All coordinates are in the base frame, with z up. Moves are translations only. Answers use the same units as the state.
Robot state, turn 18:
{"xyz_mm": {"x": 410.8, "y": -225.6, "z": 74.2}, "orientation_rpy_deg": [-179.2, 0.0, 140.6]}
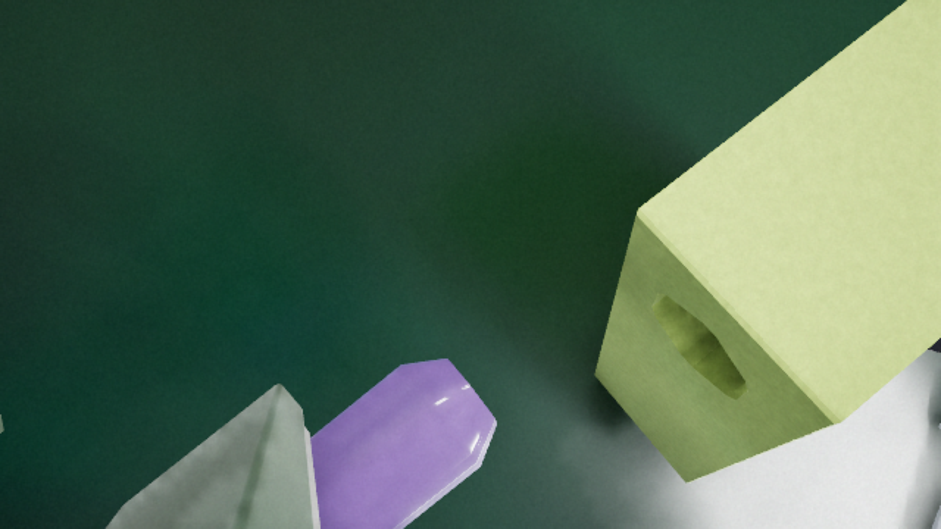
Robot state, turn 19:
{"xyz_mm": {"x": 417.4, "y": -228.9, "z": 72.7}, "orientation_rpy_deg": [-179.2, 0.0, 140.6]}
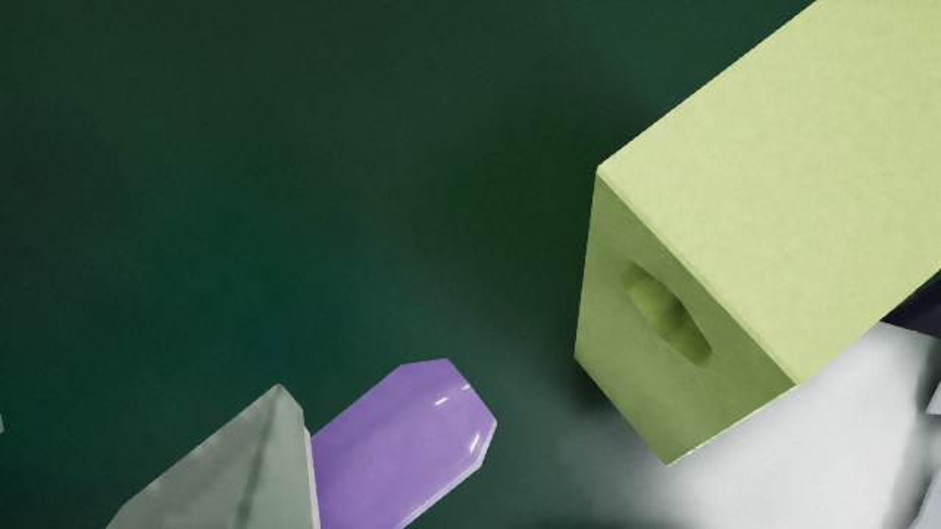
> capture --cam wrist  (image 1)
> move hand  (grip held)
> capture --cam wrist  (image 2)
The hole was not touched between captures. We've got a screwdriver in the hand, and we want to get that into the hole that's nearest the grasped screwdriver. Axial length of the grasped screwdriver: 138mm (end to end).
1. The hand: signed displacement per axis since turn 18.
{"x": 6.6, "y": -3.3, "z": -1.5}
